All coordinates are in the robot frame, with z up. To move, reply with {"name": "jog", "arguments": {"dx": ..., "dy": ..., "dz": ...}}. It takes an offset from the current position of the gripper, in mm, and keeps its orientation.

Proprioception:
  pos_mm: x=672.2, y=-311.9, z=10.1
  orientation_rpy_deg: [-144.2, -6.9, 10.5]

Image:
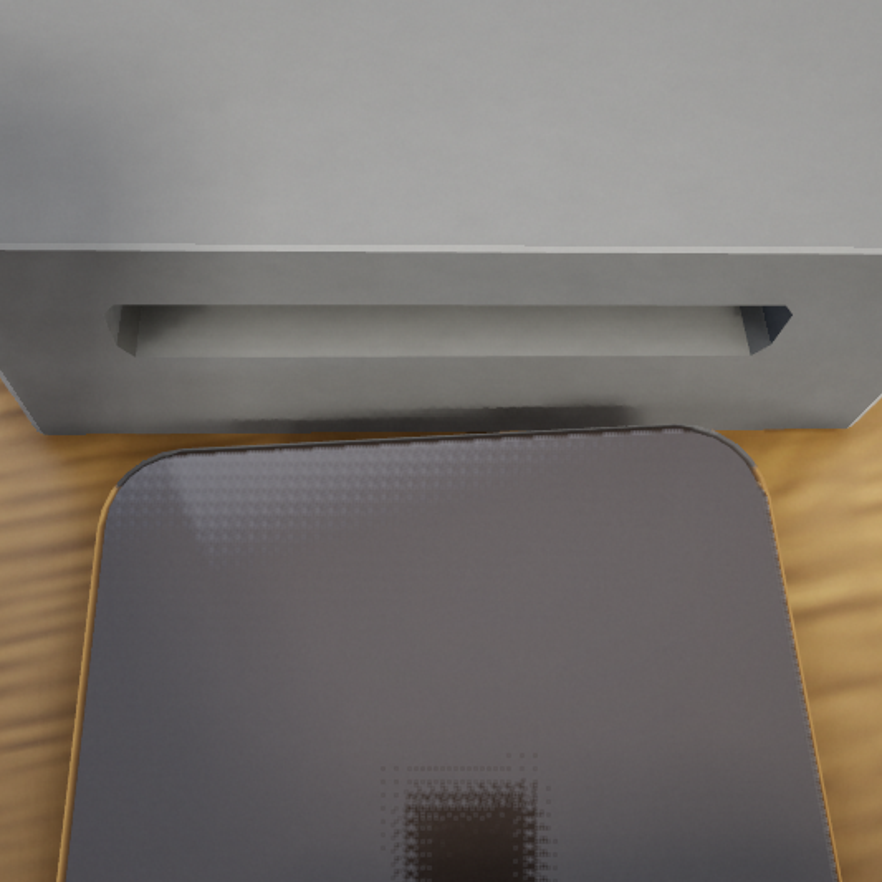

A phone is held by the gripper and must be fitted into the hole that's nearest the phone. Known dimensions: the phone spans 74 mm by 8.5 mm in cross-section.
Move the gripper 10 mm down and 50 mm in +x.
{"name": "jog", "arguments": {"dx": 50.0, "dy": 0.0, "dz": -10.0}}
